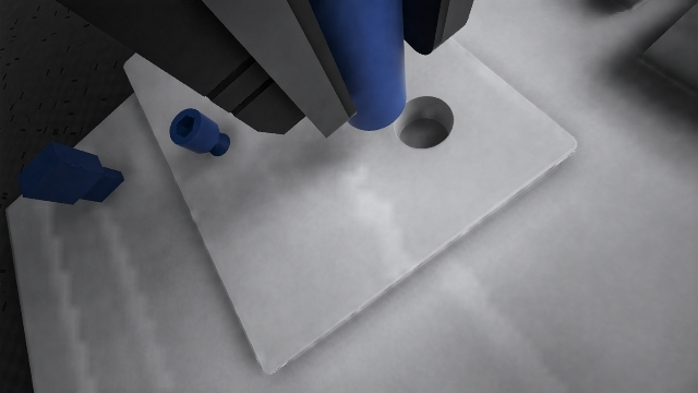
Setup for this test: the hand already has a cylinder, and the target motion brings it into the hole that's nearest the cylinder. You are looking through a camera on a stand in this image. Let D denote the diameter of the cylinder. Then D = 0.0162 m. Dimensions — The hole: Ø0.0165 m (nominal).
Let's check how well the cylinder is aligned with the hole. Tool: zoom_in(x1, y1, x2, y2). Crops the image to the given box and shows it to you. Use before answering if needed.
zoom_in(270, 0, 550, 280)
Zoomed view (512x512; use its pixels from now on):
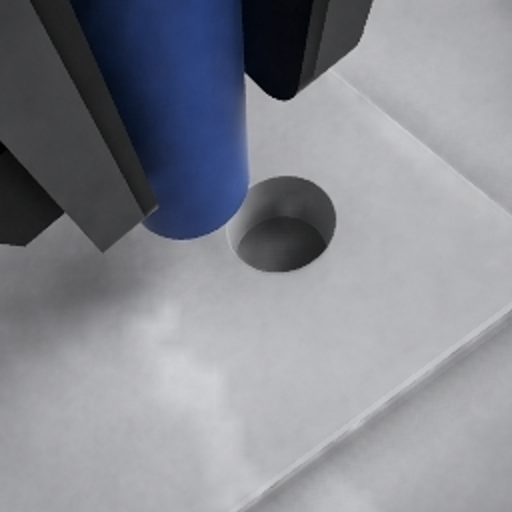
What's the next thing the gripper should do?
Swing the cylinder's upper end 3 degrees further from the camera, pivoting on its bottom. Shift the cylinder 12 mm to the right and 1 mm further from the camera. Then push it straight in.
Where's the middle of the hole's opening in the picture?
(279, 223)
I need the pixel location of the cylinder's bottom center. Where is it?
(187, 183)
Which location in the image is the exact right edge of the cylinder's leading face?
(249, 169)
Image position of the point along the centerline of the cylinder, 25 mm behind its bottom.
(142, 26)
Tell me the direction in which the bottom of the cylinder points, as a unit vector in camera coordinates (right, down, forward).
[0.24, 0.17, 0.96]
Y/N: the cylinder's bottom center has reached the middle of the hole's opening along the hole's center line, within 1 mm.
no
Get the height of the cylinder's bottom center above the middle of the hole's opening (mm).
18 mm
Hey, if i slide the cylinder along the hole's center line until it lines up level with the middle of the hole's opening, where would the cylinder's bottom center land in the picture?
(207, 243)
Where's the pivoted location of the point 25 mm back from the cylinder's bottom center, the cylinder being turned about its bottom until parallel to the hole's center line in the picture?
(132, 18)
